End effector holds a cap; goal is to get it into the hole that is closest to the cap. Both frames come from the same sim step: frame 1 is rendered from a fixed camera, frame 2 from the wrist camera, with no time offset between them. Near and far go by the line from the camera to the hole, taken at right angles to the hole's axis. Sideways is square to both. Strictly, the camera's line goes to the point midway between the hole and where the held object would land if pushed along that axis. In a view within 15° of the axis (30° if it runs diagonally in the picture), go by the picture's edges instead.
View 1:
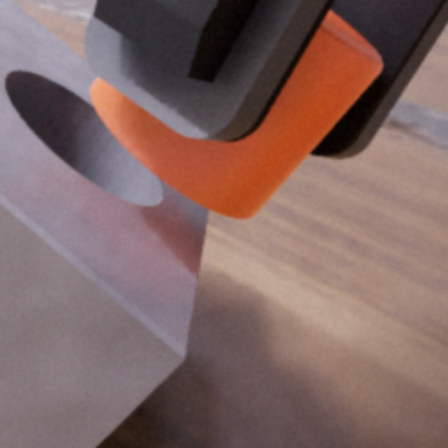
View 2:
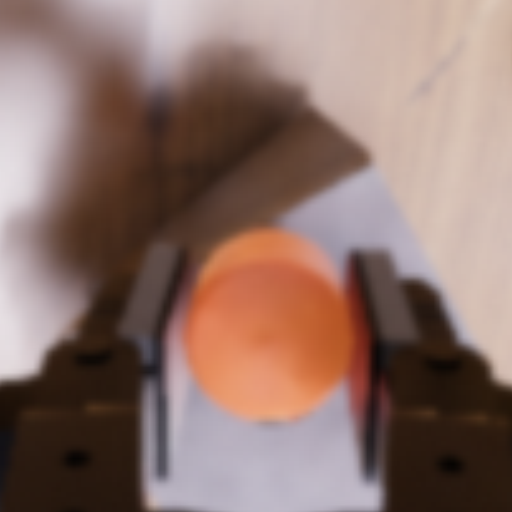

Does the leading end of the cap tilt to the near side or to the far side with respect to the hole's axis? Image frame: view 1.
Far side

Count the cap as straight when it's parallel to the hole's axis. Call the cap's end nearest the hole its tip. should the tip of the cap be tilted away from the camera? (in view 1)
no

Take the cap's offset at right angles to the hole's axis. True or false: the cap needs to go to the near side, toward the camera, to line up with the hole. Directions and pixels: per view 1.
False

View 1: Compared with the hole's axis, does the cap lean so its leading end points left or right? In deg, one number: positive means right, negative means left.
2

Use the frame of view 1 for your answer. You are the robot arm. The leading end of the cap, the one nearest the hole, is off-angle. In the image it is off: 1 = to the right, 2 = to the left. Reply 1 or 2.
1

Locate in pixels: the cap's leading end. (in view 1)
(173, 146)

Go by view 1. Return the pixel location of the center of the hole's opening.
(85, 134)

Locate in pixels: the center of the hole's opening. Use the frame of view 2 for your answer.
(269, 353)

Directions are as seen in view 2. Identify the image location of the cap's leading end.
(269, 303)

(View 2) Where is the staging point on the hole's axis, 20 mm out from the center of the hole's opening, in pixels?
(261, 386)

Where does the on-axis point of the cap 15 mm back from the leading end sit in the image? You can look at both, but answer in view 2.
(269, 325)

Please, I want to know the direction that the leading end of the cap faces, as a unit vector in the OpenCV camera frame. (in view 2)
[0.00, -0.16, 0.99]

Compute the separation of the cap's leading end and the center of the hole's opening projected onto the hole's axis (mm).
8.7 mm

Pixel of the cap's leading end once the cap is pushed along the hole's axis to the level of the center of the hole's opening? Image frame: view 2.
(272, 293)

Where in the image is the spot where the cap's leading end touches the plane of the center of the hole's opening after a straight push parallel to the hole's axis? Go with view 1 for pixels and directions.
(132, 192)

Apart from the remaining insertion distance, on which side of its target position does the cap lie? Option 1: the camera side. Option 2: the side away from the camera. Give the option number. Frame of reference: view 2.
1

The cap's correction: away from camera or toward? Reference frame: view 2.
Away from the camera.
